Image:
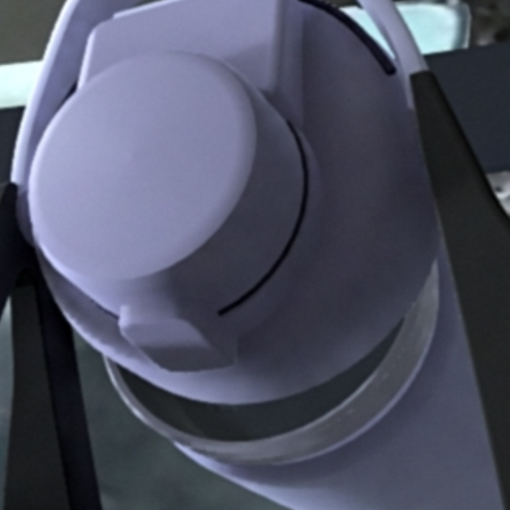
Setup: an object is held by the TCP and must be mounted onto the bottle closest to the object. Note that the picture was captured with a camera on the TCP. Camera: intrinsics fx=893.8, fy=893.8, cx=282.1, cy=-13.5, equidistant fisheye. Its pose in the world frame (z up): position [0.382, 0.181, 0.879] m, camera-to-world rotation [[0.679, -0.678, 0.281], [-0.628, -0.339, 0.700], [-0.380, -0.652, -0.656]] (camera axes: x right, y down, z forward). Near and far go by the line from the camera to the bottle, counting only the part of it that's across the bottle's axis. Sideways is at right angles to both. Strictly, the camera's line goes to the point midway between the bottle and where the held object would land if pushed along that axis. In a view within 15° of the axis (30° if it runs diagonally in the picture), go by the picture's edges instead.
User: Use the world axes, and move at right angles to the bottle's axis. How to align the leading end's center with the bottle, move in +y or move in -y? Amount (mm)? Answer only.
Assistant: -y, 4.9 mm
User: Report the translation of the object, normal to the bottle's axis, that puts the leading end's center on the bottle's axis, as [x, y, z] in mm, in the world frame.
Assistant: [-9.2, -4.9, 0.0]
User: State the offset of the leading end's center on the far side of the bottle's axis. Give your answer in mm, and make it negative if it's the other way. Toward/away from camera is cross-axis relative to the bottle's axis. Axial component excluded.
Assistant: 5.7
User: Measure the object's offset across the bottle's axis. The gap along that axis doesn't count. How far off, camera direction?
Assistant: 5.7 mm too far from the camera.
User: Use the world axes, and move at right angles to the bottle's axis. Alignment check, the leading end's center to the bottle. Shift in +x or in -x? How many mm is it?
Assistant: -x, 9.2 mm
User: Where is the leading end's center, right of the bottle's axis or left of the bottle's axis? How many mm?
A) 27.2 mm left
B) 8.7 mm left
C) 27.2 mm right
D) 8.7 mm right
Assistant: D
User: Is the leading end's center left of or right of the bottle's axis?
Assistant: right
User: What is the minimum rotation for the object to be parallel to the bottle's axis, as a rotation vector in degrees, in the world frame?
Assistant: [-5, 2, 0]
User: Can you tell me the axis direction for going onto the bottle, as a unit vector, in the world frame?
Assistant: [0.00, 0.00, -1.00]
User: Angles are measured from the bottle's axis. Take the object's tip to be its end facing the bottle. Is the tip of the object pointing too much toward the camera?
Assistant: No
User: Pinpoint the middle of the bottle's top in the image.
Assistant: (249, 280)
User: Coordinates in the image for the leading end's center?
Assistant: (254, 214)
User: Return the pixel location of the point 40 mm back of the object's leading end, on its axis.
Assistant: (151, 104)
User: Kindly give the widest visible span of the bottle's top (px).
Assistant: 353 px
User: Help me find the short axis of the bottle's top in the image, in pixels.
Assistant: 292 px
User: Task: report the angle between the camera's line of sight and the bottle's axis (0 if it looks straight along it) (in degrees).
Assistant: 35°
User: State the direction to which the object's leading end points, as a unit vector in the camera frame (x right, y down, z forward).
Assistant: [0.35, 0.59, 0.73]
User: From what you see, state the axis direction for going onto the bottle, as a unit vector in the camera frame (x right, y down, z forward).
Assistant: [0.38, 0.65, 0.66]
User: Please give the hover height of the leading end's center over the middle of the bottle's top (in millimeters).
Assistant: 6.0 mm
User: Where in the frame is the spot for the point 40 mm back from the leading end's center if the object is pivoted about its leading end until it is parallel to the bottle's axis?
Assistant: (145, 85)
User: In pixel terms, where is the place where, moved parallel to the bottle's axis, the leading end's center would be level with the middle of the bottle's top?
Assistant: (267, 229)
